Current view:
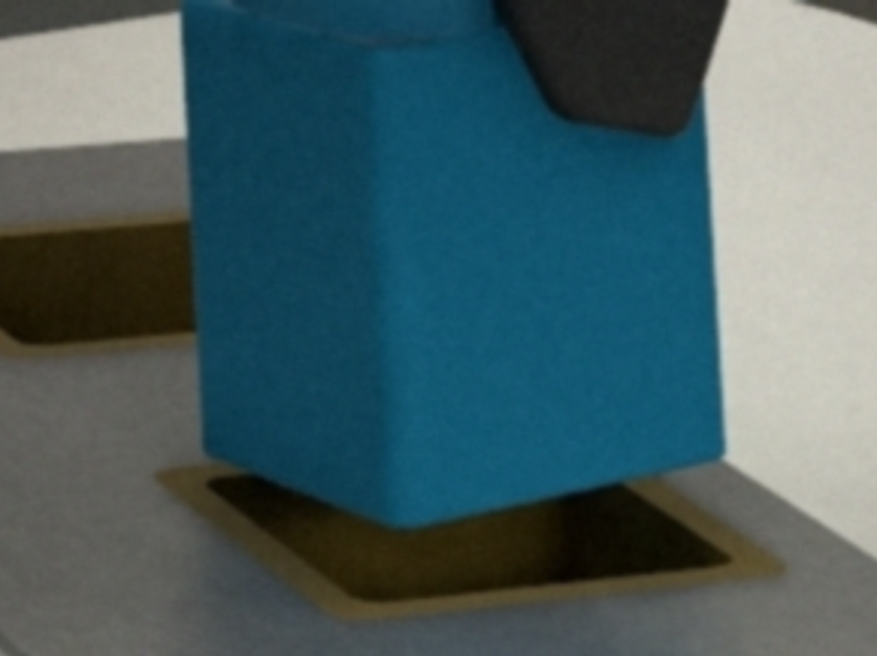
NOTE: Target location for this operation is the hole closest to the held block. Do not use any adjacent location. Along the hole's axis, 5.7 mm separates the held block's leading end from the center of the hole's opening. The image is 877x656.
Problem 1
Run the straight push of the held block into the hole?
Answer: Not yet. Swing the held block's top 5 degrees right and 2 degrees towards the camera, pivoting on its bottom. Twist it 7 degrees clockwise, as seen from its top. Then guide it straight in.

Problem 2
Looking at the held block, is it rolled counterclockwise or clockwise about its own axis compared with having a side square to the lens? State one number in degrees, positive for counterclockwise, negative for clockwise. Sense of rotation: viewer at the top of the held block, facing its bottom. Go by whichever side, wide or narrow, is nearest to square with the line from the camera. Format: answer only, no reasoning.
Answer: 31
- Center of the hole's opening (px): (466, 521)
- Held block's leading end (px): (462, 455)
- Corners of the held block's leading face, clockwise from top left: (193, 452), (521, 382), (737, 458), (398, 533)
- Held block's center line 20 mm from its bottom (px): (449, 218)
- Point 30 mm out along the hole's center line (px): (481, 169)
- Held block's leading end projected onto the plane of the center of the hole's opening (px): (459, 521)
